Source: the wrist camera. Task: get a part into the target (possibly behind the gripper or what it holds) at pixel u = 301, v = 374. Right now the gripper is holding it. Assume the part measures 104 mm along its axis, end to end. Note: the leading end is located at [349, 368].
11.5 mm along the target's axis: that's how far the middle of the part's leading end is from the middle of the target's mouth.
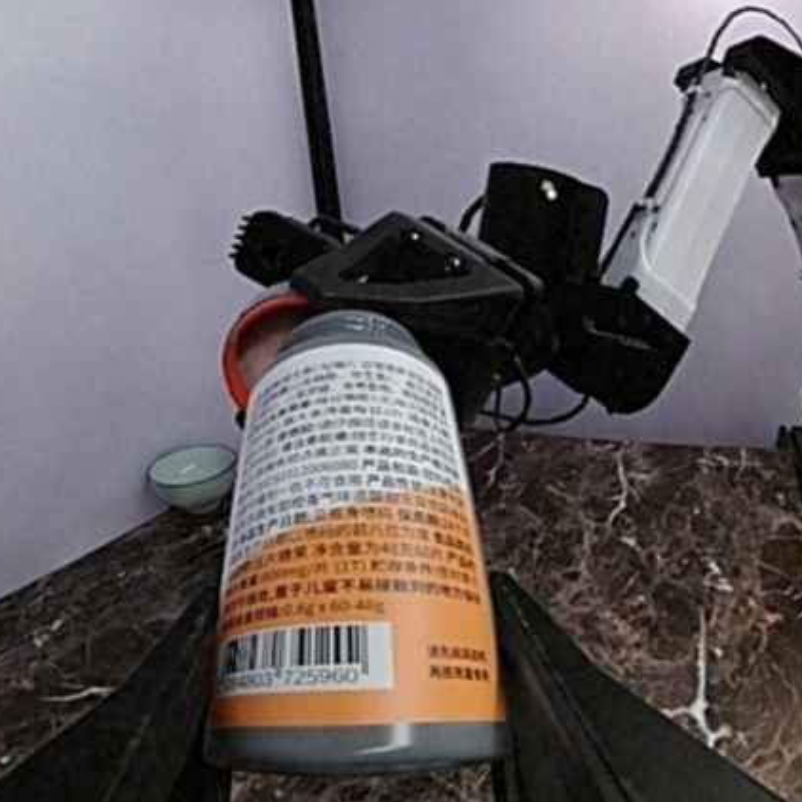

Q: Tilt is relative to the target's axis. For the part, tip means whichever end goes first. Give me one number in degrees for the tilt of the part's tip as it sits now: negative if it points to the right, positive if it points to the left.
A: +1.6°

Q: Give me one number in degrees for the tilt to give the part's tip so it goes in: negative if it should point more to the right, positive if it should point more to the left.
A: -1.6°

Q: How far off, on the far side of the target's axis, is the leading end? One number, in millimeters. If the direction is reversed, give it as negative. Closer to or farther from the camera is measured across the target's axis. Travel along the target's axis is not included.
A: -9.0

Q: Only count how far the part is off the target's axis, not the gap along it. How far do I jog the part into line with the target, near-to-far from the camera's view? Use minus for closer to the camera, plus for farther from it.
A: +9.0 mm

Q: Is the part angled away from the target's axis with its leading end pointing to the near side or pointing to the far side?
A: Near side

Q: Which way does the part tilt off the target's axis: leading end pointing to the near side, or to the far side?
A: Near side
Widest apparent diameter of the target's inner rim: 147 px
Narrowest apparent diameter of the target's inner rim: 128 px
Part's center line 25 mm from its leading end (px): [351, 435]
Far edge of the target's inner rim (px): [298, 435]
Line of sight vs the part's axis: 42.2°
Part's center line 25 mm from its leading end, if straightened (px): [350, 415]
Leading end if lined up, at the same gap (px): [298, 392]
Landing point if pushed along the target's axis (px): [348, 351]
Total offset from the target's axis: 16.7 mm
